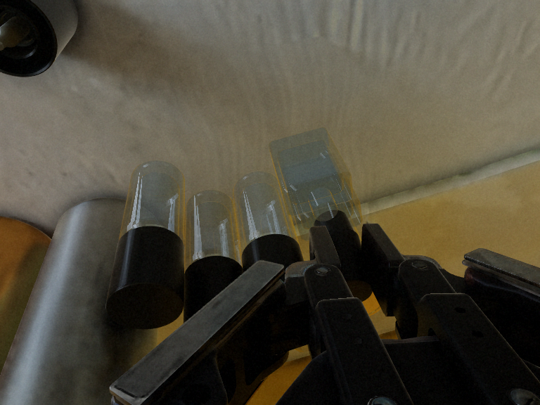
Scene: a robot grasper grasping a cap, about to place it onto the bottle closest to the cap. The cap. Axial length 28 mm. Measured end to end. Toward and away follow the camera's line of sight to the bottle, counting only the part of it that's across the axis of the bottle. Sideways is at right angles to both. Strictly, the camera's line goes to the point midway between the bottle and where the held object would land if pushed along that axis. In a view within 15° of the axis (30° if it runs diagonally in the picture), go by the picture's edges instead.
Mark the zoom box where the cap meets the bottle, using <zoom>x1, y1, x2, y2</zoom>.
<zoom>270, 190, 400, 320</zoom>
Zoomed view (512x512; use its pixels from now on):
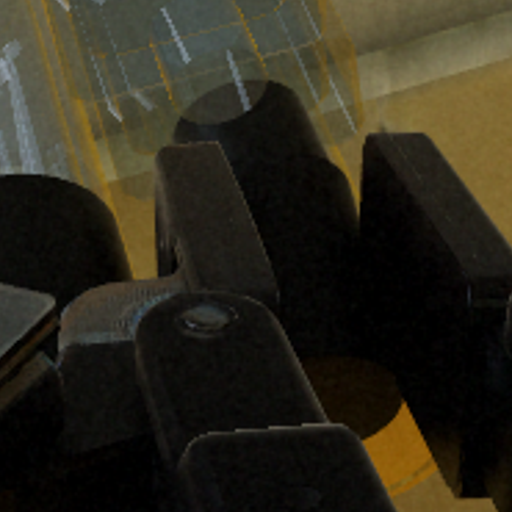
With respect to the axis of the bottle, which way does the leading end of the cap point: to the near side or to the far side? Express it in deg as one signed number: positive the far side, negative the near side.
-2
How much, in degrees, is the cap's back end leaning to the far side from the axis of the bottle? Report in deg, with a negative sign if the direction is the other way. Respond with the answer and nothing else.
+2
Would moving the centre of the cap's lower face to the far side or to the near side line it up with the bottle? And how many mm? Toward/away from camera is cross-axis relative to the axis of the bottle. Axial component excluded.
3.0 mm to the near side
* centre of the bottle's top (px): [219, 86]
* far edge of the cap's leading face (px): [288, 252]
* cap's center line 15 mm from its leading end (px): [292, 311]
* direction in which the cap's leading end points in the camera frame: [-0.05, -0.70, 0.72]
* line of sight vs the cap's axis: 51°
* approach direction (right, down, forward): [-0.16, -0.63, 0.76]
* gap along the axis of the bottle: 18.5 mm
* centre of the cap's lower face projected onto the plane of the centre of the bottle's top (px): [226, 102]
